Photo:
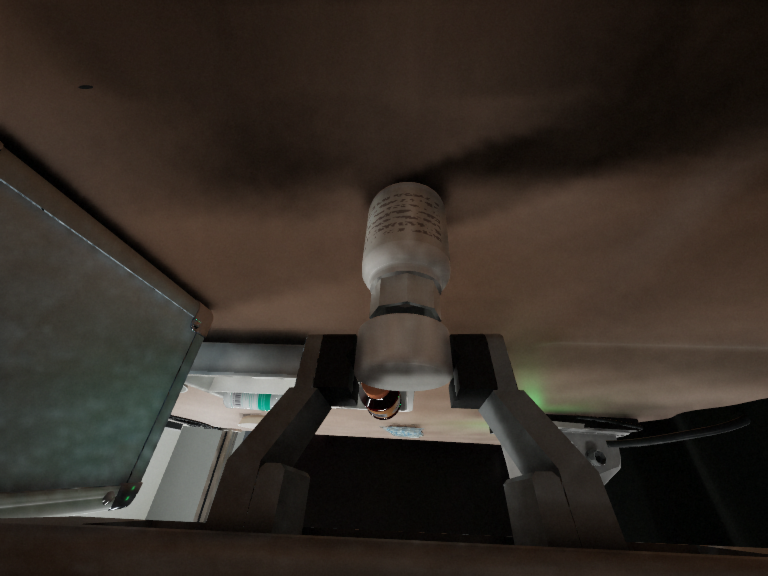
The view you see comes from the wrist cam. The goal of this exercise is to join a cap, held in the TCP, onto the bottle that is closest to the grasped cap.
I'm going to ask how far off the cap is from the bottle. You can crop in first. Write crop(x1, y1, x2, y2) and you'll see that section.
crop(360, 260, 510, 410)
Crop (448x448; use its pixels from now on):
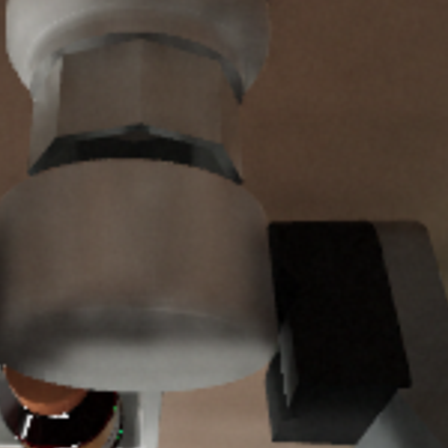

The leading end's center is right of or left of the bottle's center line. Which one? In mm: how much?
Left, 0.5 mm

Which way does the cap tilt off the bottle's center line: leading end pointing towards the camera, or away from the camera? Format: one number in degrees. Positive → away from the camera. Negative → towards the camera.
2

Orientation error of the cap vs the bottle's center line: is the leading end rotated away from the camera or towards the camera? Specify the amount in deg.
Away, 2°
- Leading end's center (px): (128, 224)
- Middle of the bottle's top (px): (134, 177)
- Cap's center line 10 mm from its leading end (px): (128, 313)
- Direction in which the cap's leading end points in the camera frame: [0.05, -0.82, 0.57]

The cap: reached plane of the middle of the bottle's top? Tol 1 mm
No
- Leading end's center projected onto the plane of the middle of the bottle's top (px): (129, 178)
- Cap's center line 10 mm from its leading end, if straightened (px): (127, 314)
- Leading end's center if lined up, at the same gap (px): (133, 223)
